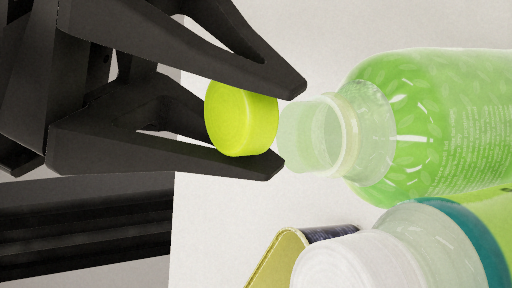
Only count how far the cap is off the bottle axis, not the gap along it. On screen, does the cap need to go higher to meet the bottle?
No
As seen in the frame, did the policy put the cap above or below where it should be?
Above
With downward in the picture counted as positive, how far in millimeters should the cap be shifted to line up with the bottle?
+10.2 mm
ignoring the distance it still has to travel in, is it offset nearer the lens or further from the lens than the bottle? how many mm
further from the lens, 4.3 mm
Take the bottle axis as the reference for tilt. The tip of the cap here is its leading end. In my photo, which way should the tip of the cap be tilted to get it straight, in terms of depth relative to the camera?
Toward the camera
